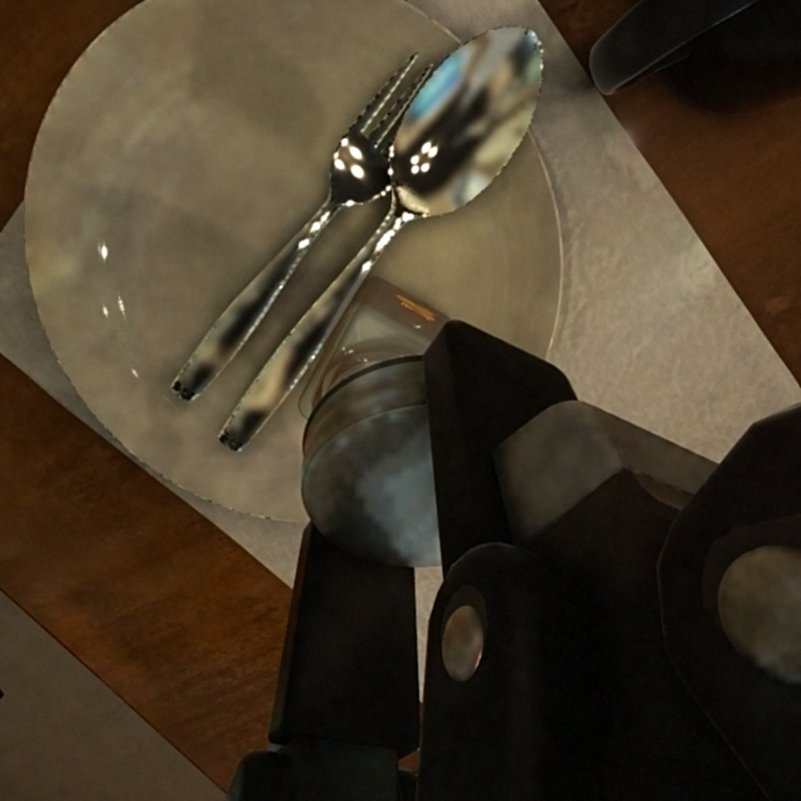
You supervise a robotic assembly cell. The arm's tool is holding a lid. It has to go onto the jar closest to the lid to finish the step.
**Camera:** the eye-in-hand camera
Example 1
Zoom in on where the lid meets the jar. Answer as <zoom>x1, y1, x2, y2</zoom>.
<zoom>230, 240, 720, 730</zoom>
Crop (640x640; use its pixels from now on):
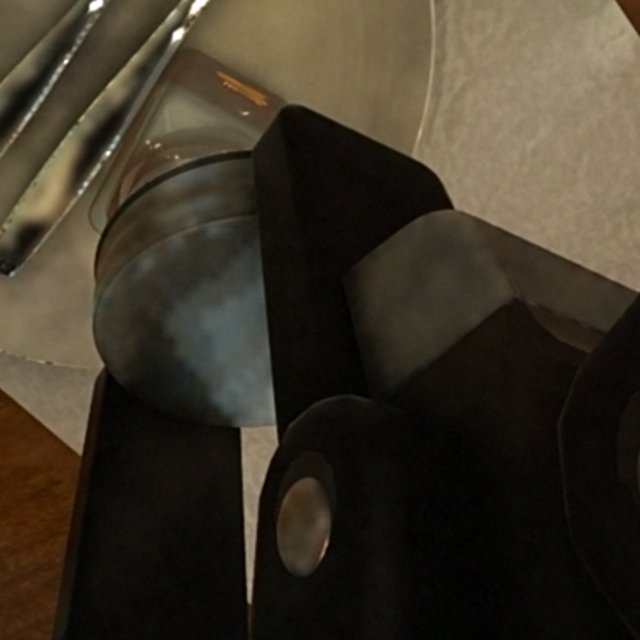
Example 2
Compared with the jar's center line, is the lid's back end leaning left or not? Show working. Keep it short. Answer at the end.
Leading end at [251, 275]
10 mm back along its center line: [257, 331]
If it were straight, that would be at [254, 311]
The difference has a component of 4.8 px right
At about 7.84 px/mm, that's 4.8 / 7.84 = 0.6 mm
Its back end leans asin(0.6 / 10) = 3° that way, so its leading end points left
=> No
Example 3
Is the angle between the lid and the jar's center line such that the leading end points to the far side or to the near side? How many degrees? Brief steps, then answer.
If it were straight, the lid would be seen about 26° from end-on
It's seen about 45° from end-on
Its back end leans 45 - 26 = 19° to the far side, so its leading end points to the near side
=> 19° to the near side
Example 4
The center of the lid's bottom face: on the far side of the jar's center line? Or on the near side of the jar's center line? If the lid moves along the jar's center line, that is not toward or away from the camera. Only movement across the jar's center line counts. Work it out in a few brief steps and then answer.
Leading end at [251, 275], jar at [198, 235]
Gap along the axis ≈ 35.9 mm
Pushed straight on, it lands at [246, 194]
Its miss has a component of 43.7 px to the near side
Scale that way ≈ 4.69 px/mm
Offset = 43.7 / 4.69 = 9.3 mm
=> Near side
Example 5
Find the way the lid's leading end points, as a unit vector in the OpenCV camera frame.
[-0.03, -0.63, 0.78]
